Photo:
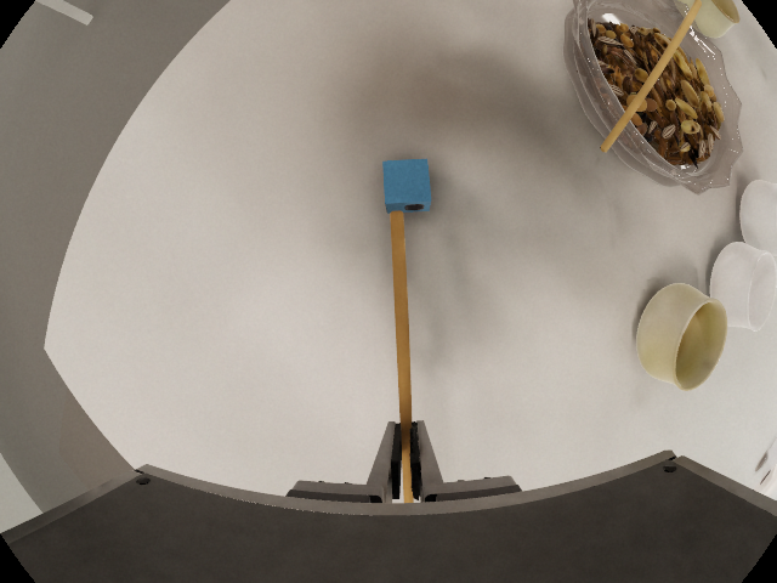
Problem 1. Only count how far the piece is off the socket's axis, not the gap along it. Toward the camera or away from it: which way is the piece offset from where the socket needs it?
Toward
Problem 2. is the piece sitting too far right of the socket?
no
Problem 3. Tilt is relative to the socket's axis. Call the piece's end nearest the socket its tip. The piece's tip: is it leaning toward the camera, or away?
toward
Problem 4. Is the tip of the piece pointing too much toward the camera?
Yes
